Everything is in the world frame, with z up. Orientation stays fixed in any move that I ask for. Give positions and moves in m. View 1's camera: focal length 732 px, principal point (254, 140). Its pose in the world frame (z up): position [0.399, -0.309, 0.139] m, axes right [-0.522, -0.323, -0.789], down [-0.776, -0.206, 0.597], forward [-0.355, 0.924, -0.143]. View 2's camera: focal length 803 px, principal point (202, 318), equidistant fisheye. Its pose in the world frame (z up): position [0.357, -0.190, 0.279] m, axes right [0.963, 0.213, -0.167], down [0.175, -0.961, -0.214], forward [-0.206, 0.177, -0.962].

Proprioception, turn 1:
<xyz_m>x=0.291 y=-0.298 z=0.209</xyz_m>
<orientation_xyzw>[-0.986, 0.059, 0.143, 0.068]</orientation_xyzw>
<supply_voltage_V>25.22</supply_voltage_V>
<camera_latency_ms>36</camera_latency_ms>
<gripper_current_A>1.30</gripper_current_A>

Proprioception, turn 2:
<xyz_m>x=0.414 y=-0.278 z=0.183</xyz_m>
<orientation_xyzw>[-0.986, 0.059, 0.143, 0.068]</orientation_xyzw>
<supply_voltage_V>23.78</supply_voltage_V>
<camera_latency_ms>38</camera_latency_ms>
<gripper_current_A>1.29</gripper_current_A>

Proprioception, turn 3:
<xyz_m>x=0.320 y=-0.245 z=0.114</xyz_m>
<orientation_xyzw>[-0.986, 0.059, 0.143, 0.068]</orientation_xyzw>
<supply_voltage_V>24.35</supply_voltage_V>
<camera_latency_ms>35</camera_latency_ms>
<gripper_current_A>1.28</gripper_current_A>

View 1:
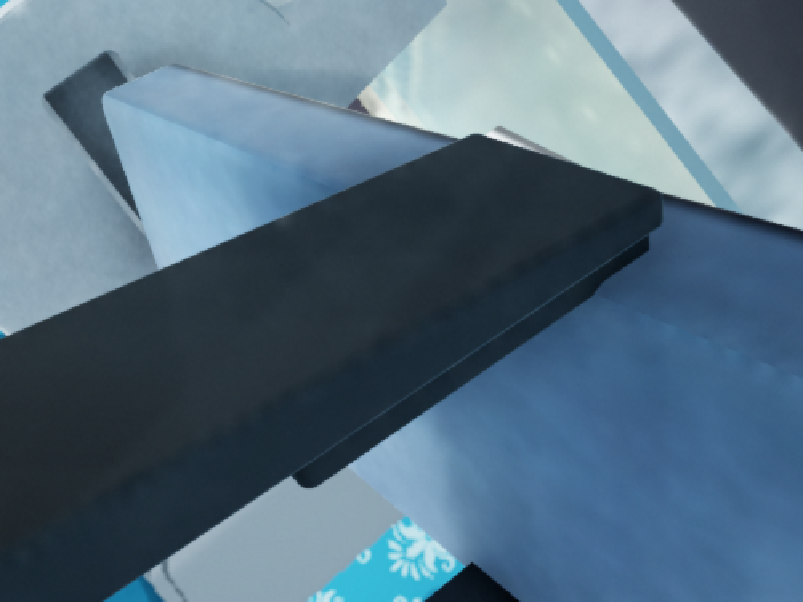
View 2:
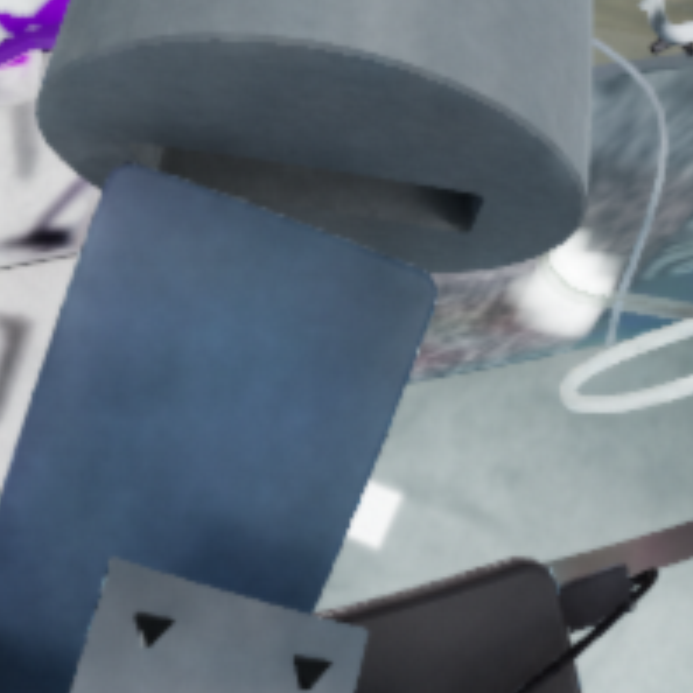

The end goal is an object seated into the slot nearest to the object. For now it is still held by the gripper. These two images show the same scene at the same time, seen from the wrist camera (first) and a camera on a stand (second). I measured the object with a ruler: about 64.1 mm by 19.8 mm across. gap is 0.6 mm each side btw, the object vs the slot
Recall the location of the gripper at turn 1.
x=0.291 y=-0.298 z=0.209
